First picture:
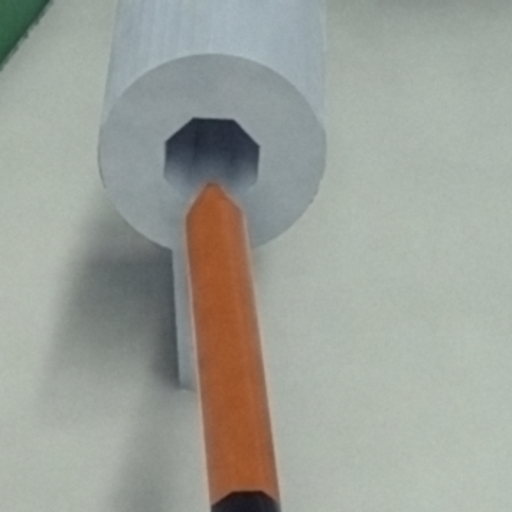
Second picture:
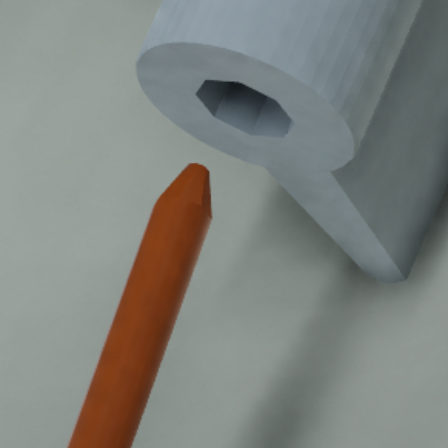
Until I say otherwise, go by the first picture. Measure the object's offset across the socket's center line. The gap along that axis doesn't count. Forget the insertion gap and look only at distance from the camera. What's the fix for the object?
Move it away from the camera.
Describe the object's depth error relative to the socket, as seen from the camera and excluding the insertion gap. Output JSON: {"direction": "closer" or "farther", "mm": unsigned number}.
{"direction": "closer", "mm": 4}
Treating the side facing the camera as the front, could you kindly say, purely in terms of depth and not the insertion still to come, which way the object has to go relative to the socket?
Toward the back
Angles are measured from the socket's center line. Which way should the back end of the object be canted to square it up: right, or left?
It should be canted left.
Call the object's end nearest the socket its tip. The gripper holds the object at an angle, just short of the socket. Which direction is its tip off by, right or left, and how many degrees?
Left, 6.0 degrees
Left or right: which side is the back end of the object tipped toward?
Right
